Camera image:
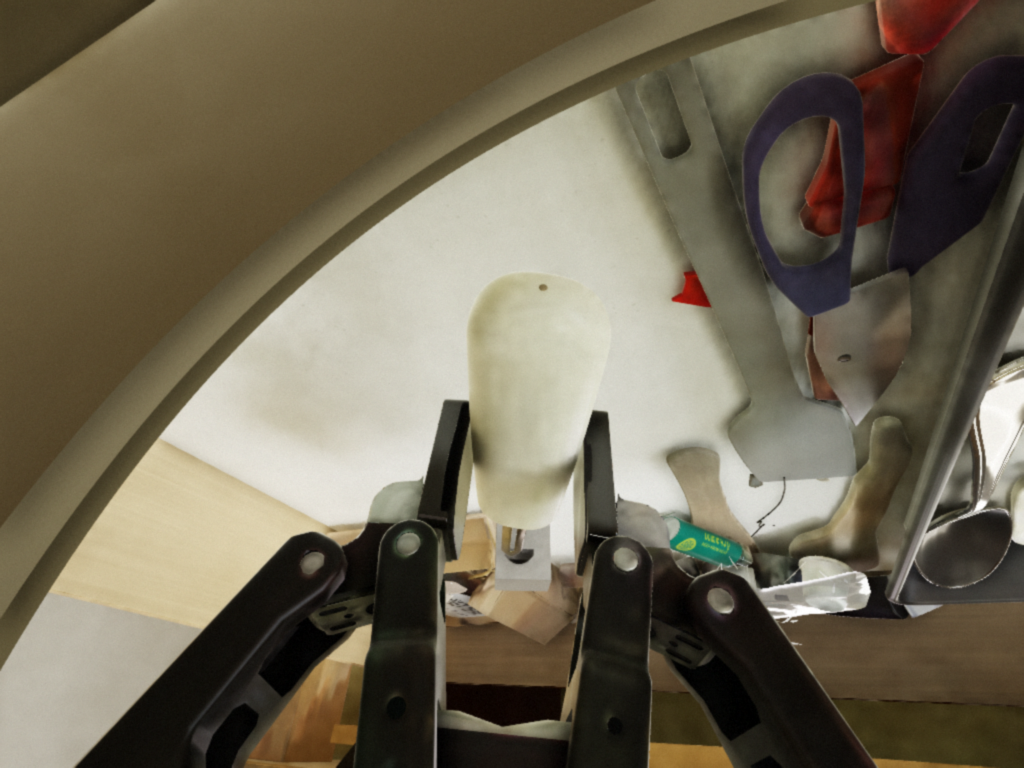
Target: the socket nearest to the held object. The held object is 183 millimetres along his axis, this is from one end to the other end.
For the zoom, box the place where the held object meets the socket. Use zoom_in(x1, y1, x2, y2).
zoom_in(450, 510, 550, 610)
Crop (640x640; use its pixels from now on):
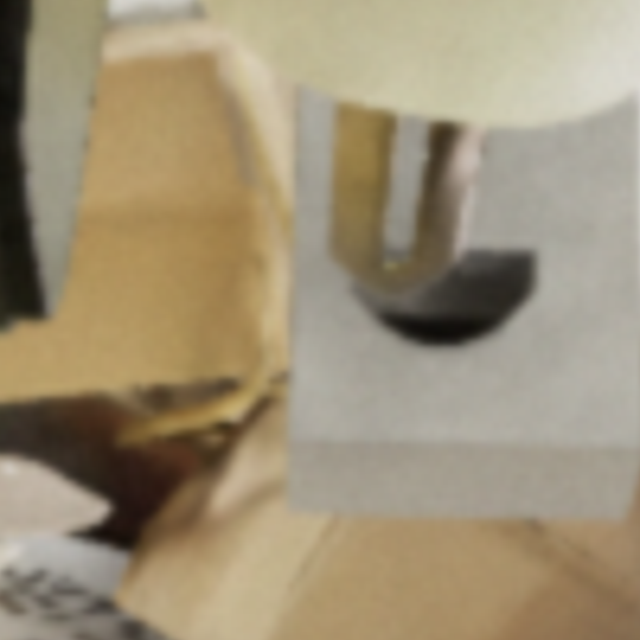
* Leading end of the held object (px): (391, 293)
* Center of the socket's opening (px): (442, 297)
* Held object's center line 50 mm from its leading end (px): (421, 77)
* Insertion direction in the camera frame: [-0.03, 0.57, 0.82]
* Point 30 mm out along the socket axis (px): (459, 172)
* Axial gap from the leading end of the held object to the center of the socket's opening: 9.3 mm
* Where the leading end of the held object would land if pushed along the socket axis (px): (388, 328)
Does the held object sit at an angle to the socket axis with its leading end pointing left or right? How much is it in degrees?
Left, 1°
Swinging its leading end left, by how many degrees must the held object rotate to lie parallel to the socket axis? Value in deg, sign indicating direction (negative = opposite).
-1
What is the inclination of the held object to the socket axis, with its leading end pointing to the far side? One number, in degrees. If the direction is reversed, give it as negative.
1
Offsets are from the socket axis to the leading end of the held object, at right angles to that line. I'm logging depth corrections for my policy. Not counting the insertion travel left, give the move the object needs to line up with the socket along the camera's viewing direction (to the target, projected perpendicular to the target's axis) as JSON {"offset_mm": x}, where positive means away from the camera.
{"offset_mm": 2.9}
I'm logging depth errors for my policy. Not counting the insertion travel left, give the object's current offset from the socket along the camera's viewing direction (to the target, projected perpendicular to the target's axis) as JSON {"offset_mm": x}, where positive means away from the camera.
{"offset_mm": -2.9}
